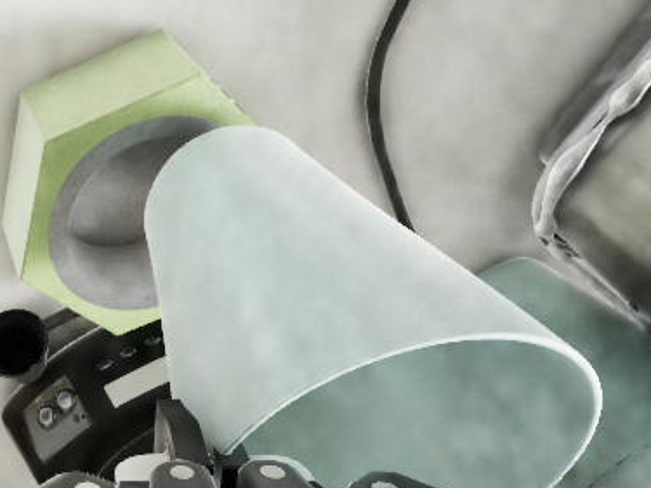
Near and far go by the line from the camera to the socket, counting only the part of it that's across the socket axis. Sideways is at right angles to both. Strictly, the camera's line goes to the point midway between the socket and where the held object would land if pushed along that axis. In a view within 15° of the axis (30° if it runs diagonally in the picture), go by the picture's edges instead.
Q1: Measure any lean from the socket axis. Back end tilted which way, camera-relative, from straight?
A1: Toward the camera.

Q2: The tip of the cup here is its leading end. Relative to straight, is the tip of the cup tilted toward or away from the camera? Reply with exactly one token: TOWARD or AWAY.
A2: AWAY

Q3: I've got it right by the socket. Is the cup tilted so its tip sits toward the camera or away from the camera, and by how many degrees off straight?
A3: Tip away from the camera, 4°

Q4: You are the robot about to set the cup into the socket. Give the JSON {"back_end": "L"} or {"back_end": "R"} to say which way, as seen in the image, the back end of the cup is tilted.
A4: {"back_end": "L"}

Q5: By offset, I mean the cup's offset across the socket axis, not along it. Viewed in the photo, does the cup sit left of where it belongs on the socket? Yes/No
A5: No

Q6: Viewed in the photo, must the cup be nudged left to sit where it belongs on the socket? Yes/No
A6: Yes
